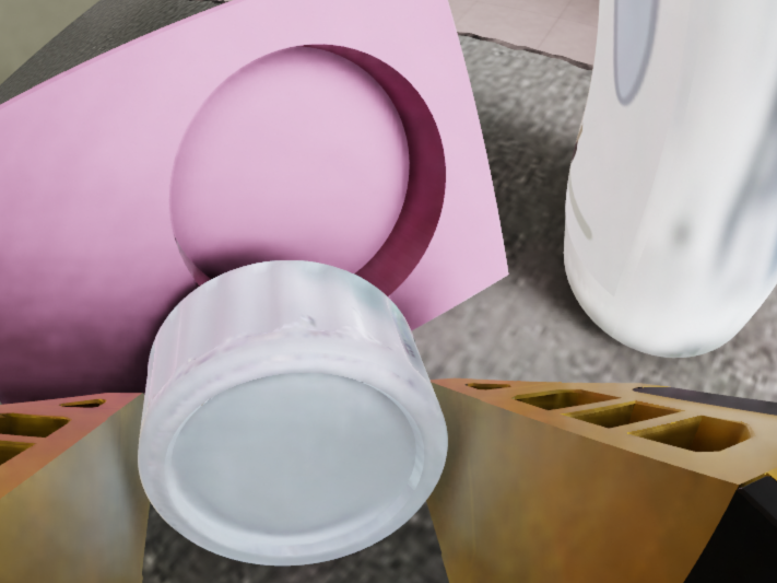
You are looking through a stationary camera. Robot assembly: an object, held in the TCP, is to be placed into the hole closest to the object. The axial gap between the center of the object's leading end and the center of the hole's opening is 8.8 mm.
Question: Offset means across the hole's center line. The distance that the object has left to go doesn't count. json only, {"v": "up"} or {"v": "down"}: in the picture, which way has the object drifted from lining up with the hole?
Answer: {"v": "down"}

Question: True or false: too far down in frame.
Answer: True

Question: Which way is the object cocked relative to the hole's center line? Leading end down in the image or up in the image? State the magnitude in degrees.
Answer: 0°

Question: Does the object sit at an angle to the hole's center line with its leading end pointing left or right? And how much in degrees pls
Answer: right, 14°

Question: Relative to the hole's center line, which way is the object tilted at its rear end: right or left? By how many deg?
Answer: left, 14°
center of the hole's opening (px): [320, 196]
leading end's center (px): [284, 384]
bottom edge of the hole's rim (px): [318, 328]
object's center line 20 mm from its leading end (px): [294, 465]
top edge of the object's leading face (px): [282, 257]
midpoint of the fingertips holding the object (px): [288, 428]
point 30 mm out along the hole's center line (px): [411, 257]
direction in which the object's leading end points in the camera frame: [-0.10, -0.34, 0.93]
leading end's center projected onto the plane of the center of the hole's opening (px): [270, 358]
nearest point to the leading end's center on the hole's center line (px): [341, 209]
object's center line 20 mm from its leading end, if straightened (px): [328, 460]
